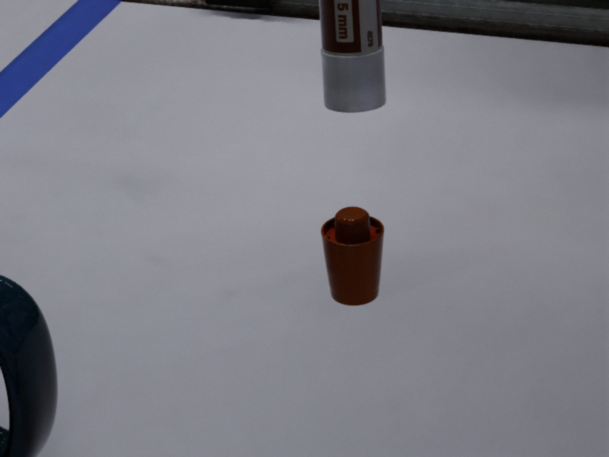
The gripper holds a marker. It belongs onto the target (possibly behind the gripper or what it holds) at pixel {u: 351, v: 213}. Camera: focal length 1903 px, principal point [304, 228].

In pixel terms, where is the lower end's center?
[355, 103]

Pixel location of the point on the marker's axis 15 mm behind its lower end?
[352, 53]

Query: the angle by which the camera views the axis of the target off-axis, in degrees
60

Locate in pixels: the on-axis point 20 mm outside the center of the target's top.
[349, 153]

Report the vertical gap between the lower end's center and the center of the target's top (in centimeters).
3.6

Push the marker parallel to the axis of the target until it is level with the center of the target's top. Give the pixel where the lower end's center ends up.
[359, 212]

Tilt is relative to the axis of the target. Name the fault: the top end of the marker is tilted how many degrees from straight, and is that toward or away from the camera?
9 degrees away from the camera

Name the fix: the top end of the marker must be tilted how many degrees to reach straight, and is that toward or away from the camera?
9 degrees toward the camera

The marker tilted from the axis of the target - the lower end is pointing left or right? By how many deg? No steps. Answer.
1° right
